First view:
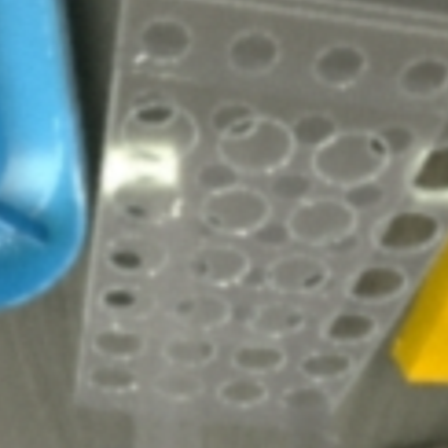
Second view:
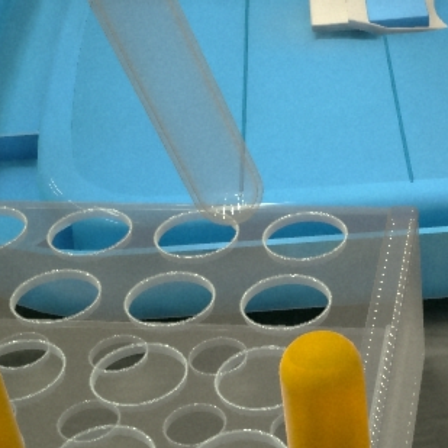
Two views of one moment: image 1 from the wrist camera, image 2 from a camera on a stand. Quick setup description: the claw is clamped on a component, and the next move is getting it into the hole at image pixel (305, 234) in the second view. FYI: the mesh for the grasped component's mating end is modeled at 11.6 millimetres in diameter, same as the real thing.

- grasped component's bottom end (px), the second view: (241, 217)
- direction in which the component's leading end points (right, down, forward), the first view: [0.02, -0.95, 0.32]

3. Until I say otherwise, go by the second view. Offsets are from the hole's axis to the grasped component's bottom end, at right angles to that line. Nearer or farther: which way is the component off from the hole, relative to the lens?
Nearer

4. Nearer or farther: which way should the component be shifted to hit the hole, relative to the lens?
Farther
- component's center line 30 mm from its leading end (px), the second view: (164, 62)

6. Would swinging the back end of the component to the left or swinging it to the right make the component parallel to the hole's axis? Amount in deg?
right, 16°

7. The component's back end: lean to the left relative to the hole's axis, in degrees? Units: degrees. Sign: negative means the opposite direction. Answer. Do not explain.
16
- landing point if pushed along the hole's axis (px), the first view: (173, 172)
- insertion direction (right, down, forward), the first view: [0.04, -0.83, 0.56]
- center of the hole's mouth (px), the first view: (159, 134)
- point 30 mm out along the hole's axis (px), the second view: (286, 75)
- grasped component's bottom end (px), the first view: (172, 194)

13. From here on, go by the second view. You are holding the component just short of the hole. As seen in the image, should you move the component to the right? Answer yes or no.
Yes

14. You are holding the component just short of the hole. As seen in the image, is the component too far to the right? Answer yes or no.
No
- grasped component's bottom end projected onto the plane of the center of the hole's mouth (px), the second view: (245, 247)
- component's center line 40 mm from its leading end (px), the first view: (168, 395)
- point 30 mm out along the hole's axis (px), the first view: (152, 260)
